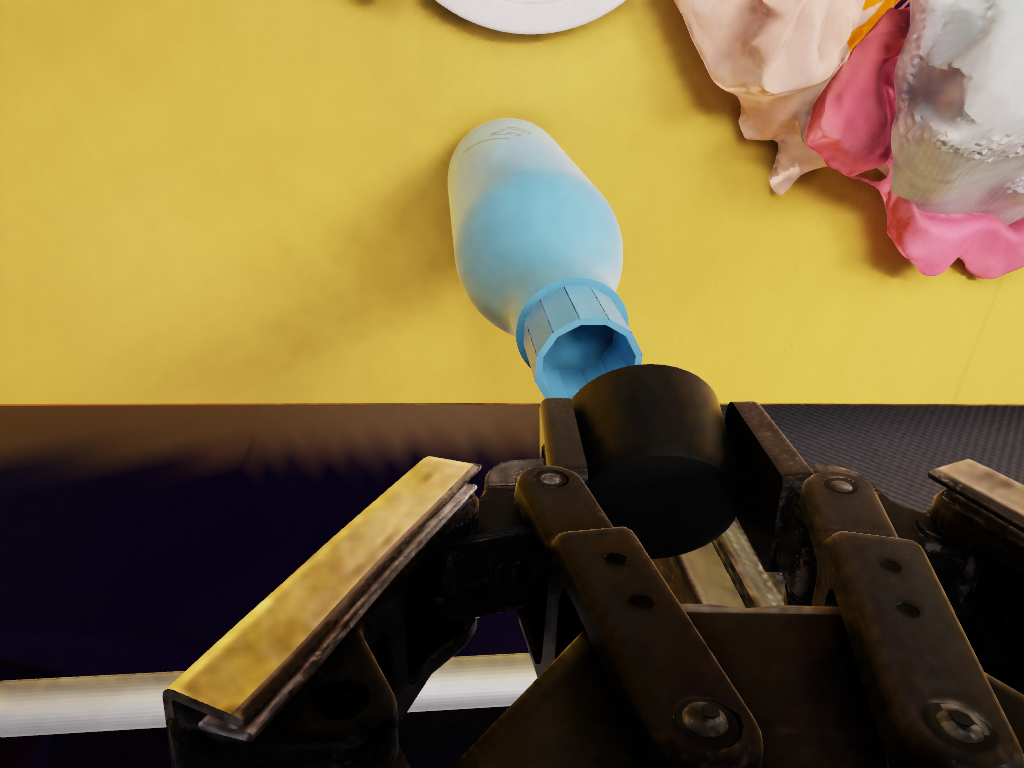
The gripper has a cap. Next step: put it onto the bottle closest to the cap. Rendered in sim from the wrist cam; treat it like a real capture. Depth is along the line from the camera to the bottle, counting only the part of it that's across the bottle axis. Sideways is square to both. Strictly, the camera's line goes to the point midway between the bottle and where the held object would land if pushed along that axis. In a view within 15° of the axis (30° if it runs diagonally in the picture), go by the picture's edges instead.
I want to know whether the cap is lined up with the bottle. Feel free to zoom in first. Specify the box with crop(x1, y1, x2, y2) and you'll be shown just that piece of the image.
crop(440, 210, 830, 600)
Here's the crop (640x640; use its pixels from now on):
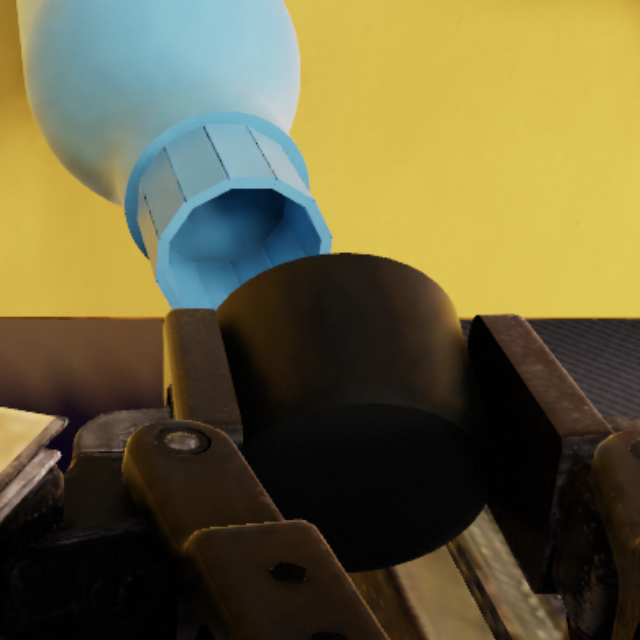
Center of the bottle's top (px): [244, 259]
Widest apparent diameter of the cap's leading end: 260 px
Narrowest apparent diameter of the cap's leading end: 176 px
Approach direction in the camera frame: [-0.12, -0.48, 0.87]
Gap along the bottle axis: 38.9 mm
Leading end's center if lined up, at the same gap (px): [298, 380]
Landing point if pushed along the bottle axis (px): [269, 231]

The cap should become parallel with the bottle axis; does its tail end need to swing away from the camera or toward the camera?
Toward

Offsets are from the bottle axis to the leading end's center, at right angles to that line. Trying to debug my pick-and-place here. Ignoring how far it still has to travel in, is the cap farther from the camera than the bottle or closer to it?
Closer

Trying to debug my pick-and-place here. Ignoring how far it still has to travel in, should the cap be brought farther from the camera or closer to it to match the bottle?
Farther

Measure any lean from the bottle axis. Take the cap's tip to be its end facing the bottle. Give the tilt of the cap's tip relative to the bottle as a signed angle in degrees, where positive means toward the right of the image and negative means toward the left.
+12°

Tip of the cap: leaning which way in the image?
Right

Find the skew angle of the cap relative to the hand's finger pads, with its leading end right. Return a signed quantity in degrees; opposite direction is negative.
0
